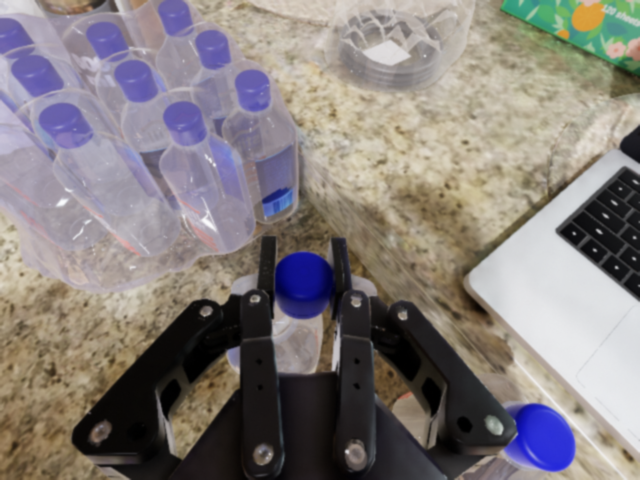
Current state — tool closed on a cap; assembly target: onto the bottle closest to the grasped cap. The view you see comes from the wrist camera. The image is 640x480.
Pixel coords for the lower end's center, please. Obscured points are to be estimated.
(302, 294)
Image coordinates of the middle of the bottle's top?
(268, 307)
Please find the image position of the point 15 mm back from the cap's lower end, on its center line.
(303, 278)
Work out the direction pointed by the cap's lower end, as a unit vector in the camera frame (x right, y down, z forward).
[-0.07, 0.66, 0.75]
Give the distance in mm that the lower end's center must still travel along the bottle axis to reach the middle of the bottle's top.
13 mm
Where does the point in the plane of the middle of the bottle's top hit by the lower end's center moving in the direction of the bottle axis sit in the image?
(302, 301)
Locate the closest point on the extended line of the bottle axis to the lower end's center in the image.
(266, 300)
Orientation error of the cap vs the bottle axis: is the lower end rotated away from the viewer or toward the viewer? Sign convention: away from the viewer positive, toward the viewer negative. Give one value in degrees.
-13
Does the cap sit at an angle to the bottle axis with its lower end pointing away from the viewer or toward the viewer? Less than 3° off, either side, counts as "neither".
Toward
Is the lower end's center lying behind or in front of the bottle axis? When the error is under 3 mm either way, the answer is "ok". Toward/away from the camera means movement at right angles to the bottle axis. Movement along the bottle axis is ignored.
ok
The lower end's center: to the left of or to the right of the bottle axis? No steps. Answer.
Right
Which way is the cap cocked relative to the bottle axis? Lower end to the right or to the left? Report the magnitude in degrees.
3° left
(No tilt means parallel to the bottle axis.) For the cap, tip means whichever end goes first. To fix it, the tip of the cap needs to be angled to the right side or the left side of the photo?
It needs to be angled to the right side.
